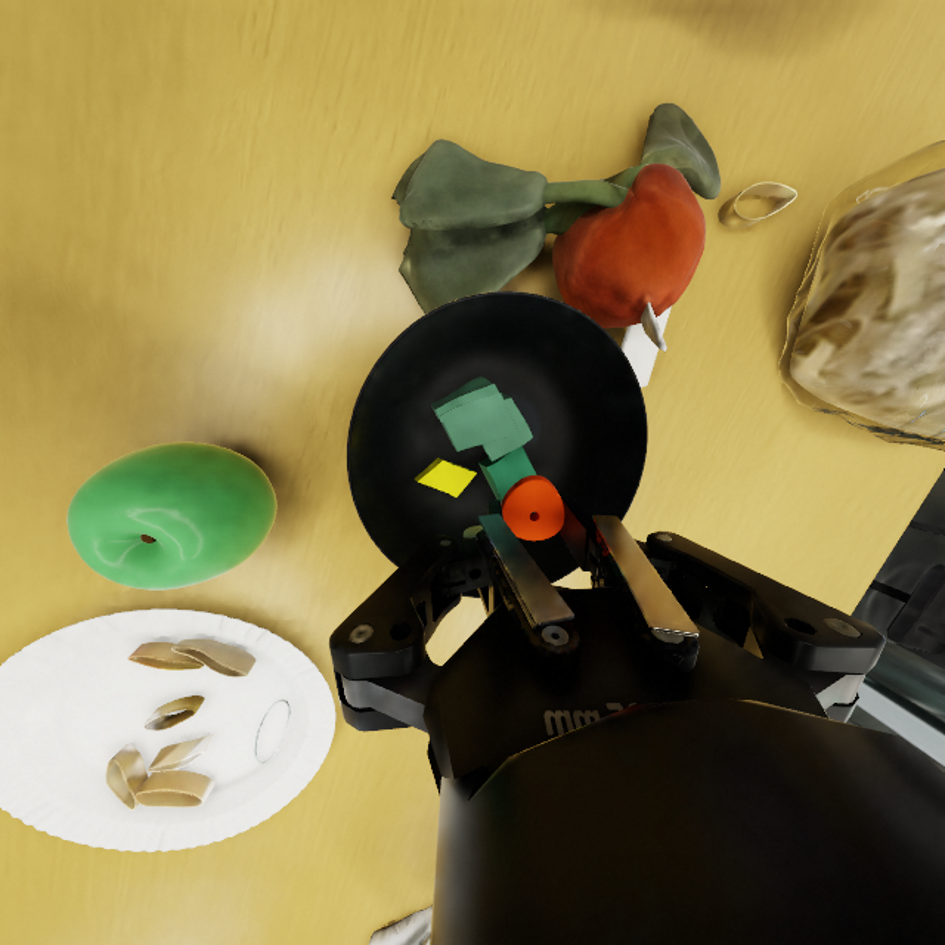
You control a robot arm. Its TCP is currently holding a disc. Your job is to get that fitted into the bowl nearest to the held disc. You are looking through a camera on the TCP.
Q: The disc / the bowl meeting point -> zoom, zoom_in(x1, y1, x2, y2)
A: zoom_in(260, 270, 850, 860)
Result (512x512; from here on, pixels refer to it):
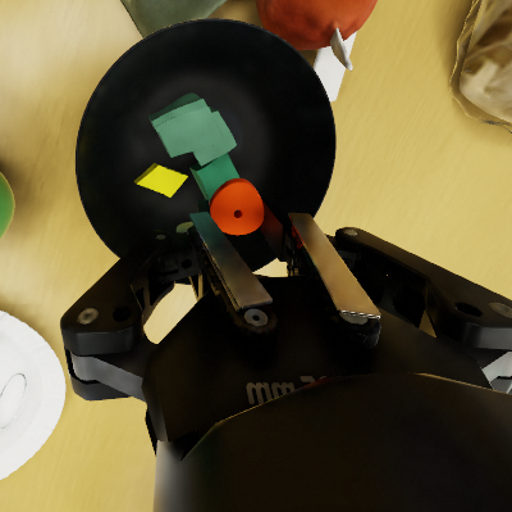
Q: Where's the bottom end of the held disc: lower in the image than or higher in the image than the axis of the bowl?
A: lower
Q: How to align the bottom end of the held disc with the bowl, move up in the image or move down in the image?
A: up
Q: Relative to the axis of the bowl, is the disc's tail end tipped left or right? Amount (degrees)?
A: left, 10.5°
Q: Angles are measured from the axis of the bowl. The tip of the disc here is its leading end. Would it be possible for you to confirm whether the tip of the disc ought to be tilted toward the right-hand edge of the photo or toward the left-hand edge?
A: It ought to be tilted toward the left-hand edge.
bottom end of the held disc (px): (234,204)
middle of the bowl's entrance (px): (217,169)
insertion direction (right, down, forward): [-0.19, -0.25, 0.95]
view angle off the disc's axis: 30.3°
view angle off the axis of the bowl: 22.9°
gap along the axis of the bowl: 5.3 mm
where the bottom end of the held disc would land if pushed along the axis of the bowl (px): (231,201)
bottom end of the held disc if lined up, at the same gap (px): (220,171)
